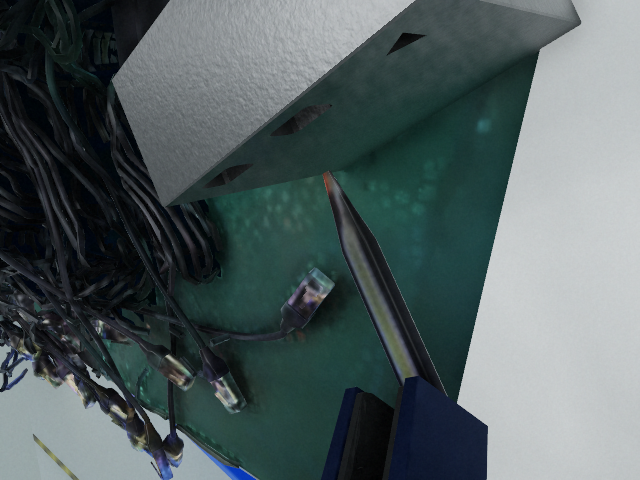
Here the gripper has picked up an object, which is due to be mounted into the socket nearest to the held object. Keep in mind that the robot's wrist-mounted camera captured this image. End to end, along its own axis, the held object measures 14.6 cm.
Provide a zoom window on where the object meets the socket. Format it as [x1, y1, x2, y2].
[170, 40, 420, 290]
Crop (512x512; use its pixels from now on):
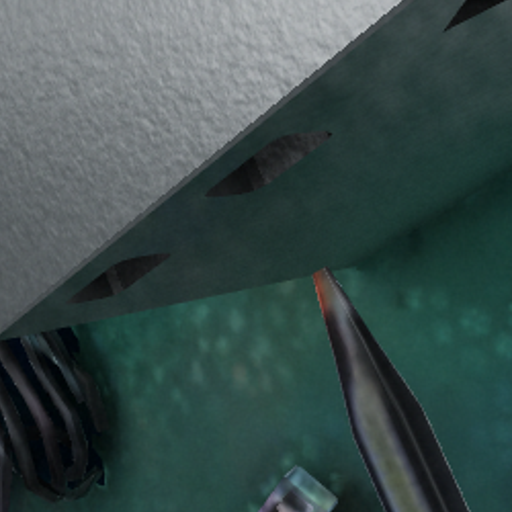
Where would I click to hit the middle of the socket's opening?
(267, 165)
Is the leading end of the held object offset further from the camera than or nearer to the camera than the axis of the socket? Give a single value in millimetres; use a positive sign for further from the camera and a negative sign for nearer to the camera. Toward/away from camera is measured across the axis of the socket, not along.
7
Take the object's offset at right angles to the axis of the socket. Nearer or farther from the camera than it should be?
farther
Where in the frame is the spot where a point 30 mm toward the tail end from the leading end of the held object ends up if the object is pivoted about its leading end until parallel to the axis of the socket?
(415, 495)
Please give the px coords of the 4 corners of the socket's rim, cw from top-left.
(197, 199), (280, 133), (340, 130), (256, 192)
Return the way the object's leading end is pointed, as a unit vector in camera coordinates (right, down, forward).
[-0.40, -0.91, 0.04]
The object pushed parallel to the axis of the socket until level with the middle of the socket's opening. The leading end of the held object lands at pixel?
(280, 178)
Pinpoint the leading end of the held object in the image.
(319, 270)
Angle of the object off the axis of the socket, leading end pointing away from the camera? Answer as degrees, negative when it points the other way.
-1
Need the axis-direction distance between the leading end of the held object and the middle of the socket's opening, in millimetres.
13 mm
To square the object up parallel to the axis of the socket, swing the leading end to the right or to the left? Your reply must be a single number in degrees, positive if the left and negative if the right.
-1
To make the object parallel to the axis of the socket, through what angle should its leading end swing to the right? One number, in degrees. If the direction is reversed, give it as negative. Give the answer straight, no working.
1
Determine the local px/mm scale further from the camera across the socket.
2.4
